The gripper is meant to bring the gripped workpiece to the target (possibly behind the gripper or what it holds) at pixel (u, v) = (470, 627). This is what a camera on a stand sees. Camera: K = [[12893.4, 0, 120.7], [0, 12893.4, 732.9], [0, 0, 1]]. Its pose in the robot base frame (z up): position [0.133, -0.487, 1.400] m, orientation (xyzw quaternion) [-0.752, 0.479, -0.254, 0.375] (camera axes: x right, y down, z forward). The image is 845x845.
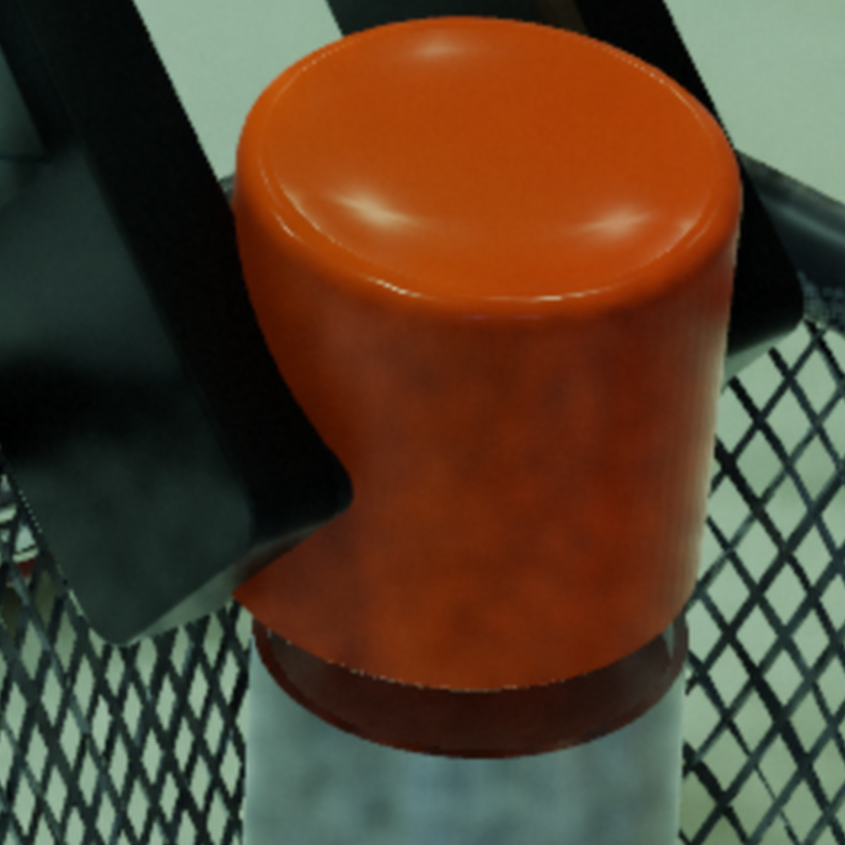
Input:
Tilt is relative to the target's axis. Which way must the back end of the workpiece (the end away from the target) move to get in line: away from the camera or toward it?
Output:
Away from the camera
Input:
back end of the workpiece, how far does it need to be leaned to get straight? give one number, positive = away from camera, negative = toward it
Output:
+3°
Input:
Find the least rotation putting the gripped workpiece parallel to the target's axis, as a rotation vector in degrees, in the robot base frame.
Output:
[-4, 1, 0]
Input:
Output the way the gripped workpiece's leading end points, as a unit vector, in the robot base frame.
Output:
[0.03, 0.06, -1.00]
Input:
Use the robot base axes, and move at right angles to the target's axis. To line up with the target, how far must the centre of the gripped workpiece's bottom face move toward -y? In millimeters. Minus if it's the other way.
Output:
1.6
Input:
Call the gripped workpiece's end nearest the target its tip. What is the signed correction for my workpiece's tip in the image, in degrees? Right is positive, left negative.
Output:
3°
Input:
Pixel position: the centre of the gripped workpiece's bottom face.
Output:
[450, 534]
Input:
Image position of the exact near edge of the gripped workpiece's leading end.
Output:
[442, 692]
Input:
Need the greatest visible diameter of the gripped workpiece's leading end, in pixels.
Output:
505
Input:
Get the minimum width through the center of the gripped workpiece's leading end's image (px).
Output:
308
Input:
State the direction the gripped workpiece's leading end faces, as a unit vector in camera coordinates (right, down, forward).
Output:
[-0.07, 0.78, 0.63]
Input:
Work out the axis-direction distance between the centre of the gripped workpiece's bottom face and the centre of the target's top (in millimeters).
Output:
5.4
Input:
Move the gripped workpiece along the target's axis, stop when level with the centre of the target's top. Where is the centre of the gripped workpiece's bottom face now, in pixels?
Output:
[446, 615]
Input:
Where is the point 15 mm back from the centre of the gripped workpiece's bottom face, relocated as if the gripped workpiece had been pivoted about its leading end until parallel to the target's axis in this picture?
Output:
[460, 304]
